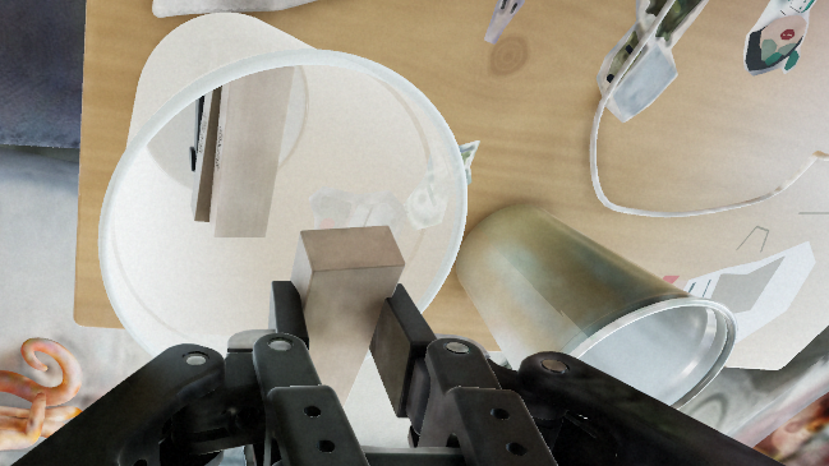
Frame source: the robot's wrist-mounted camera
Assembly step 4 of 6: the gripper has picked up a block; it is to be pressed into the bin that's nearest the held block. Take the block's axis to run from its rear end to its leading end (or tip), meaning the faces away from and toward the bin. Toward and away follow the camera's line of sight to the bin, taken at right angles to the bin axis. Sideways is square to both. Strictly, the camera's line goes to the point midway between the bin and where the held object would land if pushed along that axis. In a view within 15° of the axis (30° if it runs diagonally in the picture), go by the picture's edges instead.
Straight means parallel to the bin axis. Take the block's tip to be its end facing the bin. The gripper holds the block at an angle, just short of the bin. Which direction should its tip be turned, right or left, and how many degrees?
Left, 6 degrees

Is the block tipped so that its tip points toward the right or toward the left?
Its tip points toward the right.

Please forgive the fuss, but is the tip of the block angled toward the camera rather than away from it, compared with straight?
Yes

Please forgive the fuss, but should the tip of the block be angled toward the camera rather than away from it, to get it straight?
No

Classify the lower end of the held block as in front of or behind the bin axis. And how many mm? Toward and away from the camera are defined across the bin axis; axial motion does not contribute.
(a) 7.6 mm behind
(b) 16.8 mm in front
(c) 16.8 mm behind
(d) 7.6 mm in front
c
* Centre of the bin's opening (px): (289, 257)
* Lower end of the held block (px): (319, 316)
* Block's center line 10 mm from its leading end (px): (326, 341)
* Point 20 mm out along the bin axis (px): (305, 293)

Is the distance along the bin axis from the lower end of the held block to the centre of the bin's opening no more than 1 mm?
No
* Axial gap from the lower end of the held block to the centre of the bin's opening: 12.4 mm
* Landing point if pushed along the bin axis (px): (308, 294)
